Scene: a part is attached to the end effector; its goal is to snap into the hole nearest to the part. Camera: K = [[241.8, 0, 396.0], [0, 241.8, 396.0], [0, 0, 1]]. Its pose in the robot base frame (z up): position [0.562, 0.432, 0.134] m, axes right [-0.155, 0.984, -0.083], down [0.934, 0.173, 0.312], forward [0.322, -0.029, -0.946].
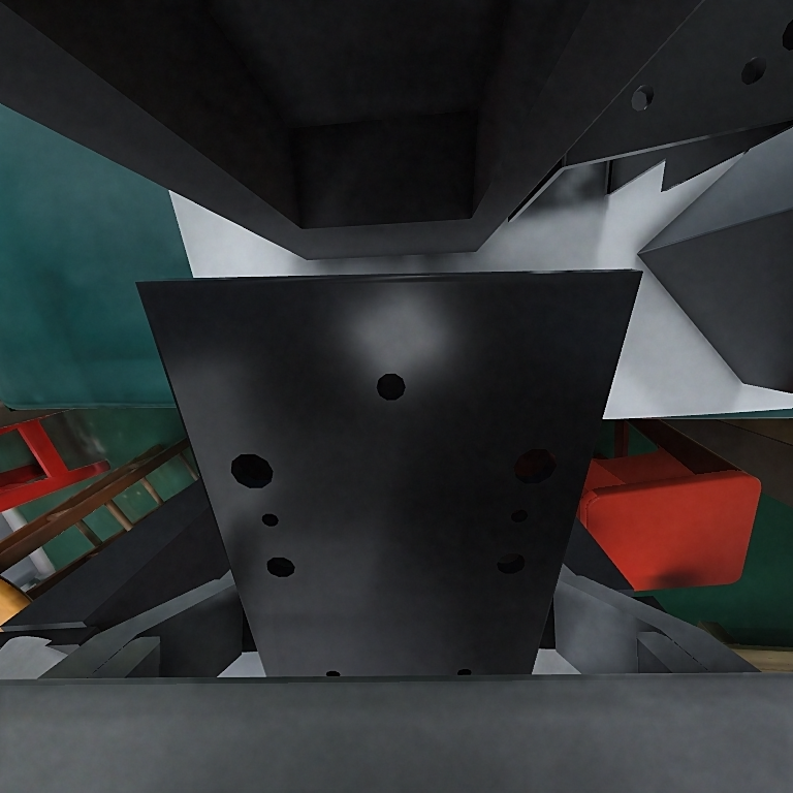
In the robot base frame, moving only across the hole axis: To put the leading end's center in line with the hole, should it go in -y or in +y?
-y
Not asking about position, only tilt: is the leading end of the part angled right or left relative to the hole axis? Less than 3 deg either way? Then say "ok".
ok
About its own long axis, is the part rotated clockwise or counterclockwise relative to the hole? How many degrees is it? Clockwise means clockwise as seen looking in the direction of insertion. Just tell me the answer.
Clockwise, 5 deg
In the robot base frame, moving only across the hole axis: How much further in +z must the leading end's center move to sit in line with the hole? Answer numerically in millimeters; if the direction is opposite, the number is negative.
-2.1
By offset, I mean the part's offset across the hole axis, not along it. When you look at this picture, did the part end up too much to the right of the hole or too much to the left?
right
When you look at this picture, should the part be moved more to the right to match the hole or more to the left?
left
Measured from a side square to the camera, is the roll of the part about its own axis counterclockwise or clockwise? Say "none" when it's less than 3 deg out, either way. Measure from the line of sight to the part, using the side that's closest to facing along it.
none
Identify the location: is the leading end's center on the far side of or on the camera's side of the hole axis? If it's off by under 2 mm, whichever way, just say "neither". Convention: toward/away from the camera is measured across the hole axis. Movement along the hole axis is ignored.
Camera's side
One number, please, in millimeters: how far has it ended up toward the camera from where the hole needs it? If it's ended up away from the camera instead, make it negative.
+3.0 mm
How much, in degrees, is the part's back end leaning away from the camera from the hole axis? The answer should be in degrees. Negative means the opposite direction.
0
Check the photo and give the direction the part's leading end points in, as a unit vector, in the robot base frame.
[-0.98, -0.17, 0.01]
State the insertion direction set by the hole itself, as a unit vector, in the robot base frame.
[-0.98, -0.18, 0.00]
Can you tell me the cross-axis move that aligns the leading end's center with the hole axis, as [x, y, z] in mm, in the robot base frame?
[1.2, -6.3, -2.1]
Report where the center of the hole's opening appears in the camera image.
[362, 164]
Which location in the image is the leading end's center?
[392, 295]
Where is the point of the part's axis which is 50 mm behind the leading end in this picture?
[395, 459]
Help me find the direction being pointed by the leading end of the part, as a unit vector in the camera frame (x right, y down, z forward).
[-0.02, -0.95, -0.32]
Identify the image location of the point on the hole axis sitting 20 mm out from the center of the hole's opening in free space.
[367, 260]
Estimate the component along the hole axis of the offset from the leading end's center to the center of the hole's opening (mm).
29.0 mm
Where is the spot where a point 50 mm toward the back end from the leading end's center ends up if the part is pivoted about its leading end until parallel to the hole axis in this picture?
[397, 460]
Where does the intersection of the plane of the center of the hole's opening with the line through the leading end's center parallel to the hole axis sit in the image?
[388, 157]
